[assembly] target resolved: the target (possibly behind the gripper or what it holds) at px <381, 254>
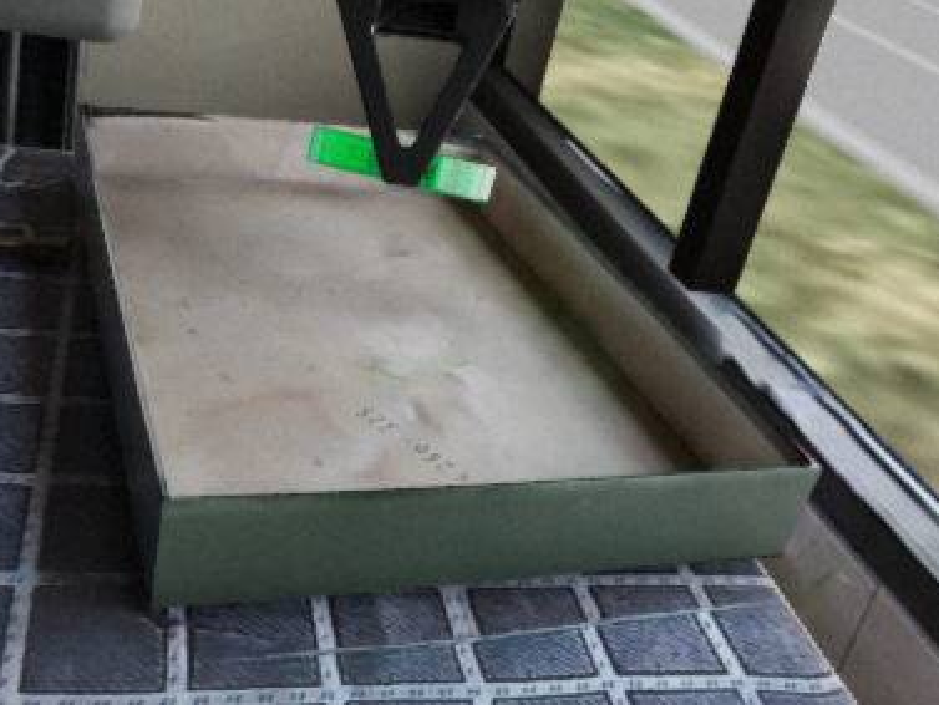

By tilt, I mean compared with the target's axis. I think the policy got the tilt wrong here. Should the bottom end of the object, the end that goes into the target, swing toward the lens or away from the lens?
away
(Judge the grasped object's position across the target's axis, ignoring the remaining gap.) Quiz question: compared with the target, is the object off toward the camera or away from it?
Away from it
